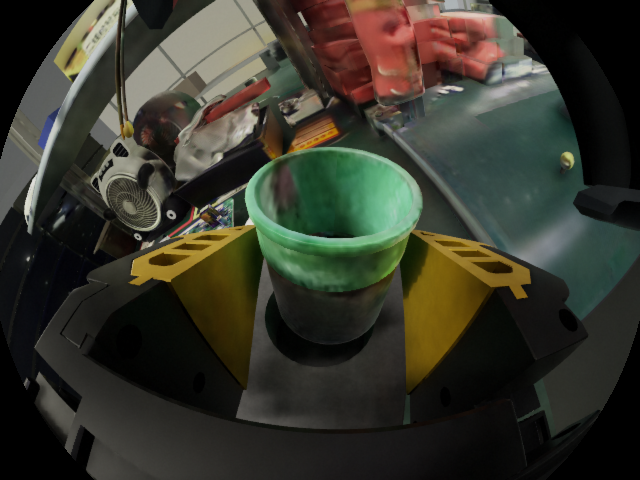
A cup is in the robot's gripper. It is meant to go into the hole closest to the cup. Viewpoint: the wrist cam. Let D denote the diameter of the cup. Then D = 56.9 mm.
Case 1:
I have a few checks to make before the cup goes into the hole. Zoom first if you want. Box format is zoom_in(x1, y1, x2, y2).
zoom_in(190, 140, 490, 440)
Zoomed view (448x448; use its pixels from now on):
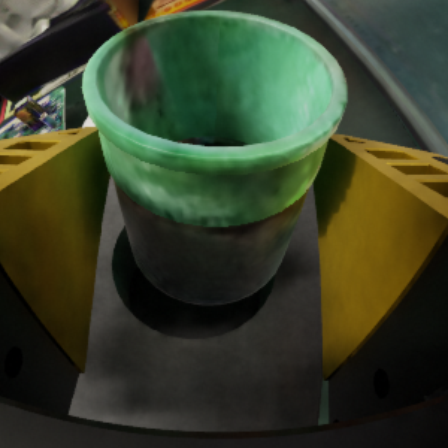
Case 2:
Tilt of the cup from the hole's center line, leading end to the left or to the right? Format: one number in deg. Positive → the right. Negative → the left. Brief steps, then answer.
Leading end at (208, 232)
50 mm back along its center line: (213, 132)
If it were straight, that would be at (214, 132)
The difference has a component of 1.4 px to the left
At about 3.96 px/mm, that's 1.4 / 3.96 = 0.4 mm
Its tail end leans asin(0.4 / 50) = 0° that way
Answer: 0
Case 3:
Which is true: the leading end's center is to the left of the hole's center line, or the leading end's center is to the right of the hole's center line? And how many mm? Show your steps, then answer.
Leading end at (208, 232), hole at (194, 258)
Gap along the axis ≈ 1.2 mm
Pushed straight in, it lands at (208, 234)
Its miss has a component of 13.7 px to the right
Scale that way ≈ 2.77 px/mm
Offset = 13.7 / 2.77 = 4.9 mm
Answer: 4.9 mm right
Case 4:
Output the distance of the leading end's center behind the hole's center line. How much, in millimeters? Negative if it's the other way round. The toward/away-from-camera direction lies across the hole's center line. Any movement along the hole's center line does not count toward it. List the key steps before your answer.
Leading end at (208, 232), hole at (194, 258)
Gap along the axis ≈ 1.2 mm
Pushed straight in, it lands at (208, 234)
Its miss has a component of 24.6 px away from the viewer
Scale that way ≈ 2.43 px/mm
Offset = 24.6 / 2.43 = 10.1 mm
Answer: 10.1
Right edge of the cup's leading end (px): (285, 232)
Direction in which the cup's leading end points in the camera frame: [0.01, 0.69, 0.72]
